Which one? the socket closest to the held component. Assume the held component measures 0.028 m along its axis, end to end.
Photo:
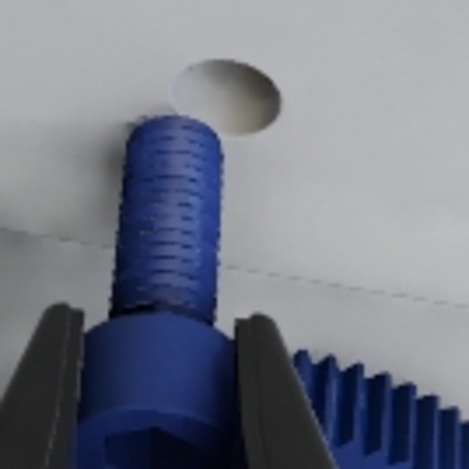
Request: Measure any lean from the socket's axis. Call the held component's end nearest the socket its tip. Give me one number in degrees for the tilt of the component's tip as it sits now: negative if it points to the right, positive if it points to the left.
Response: +5°

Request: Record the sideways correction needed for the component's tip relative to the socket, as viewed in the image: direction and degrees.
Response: Right, 5°

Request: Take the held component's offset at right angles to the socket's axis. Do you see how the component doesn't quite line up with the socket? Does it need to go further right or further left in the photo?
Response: It needs to go further right.

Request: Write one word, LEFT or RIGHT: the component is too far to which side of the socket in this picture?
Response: LEFT

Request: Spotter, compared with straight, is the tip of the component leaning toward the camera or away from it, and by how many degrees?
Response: Toward the camera, 2°

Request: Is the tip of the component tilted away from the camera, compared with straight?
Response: No

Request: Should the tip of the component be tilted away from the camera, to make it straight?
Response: Yes

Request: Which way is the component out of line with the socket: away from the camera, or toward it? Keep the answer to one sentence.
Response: It is out of line away from the camera.

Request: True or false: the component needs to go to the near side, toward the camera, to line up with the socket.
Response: True

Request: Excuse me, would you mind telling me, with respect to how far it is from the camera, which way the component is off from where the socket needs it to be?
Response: Too far from the camera
